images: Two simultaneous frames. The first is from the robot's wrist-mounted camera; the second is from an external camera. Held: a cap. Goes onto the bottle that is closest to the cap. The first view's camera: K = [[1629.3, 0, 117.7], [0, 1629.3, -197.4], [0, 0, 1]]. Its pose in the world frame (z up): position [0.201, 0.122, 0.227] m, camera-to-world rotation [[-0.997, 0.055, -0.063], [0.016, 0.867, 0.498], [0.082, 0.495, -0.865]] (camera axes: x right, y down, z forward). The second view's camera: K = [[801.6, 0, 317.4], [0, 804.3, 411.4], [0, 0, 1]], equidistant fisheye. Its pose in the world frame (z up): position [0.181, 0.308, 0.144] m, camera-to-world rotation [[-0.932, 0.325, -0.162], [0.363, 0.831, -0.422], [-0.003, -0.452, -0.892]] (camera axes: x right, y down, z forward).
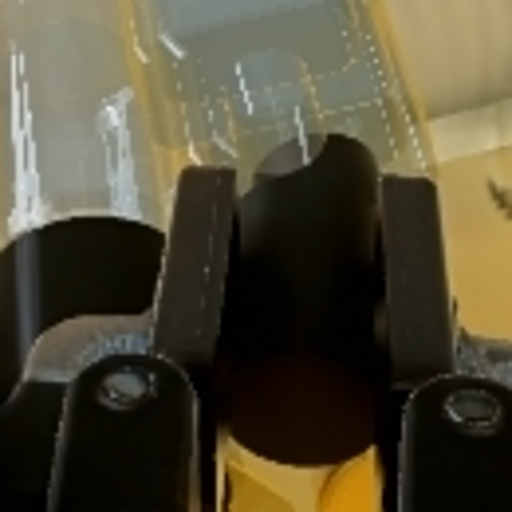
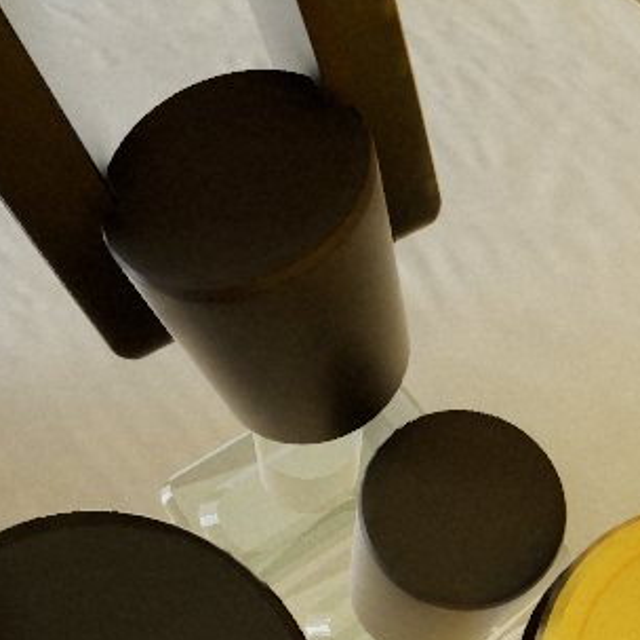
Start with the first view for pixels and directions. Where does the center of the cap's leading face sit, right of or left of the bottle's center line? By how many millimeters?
0 mm
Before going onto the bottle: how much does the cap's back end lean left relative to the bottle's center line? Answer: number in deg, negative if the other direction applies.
11
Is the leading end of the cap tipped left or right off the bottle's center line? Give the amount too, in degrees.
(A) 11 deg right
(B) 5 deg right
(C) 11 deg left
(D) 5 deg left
A
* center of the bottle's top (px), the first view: (280, 139)
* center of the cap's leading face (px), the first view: (305, 231)
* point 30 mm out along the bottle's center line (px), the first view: (322, 310)
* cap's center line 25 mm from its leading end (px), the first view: (301, 395)
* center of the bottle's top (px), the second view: (307, 427)
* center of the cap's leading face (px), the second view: (308, 348)
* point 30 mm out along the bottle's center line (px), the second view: (302, 266)
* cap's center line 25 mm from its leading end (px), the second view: (238, 188)
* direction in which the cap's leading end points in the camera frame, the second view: [0.18, 0.37, 0.91]
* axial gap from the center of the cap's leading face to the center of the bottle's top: 17 mm
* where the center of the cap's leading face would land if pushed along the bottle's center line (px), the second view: (310, 427)
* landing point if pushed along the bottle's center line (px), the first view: (282, 139)
